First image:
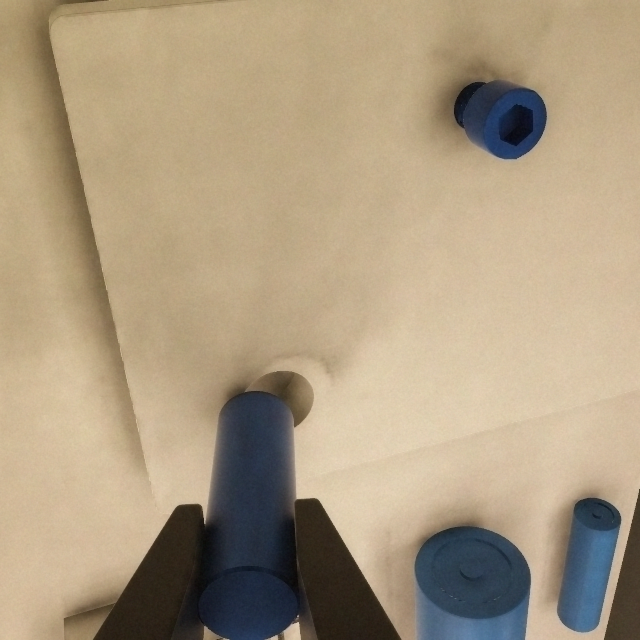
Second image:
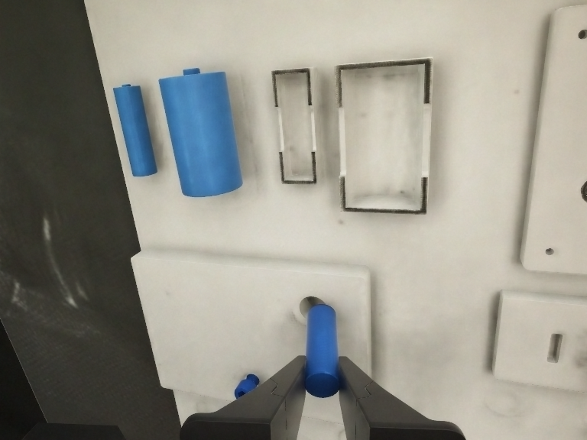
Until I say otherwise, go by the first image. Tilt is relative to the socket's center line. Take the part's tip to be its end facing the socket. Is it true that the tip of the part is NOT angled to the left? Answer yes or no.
yes
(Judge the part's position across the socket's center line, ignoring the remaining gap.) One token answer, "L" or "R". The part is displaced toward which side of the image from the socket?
L
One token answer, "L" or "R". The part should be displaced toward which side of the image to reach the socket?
R
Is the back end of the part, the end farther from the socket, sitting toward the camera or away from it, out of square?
Toward the camera
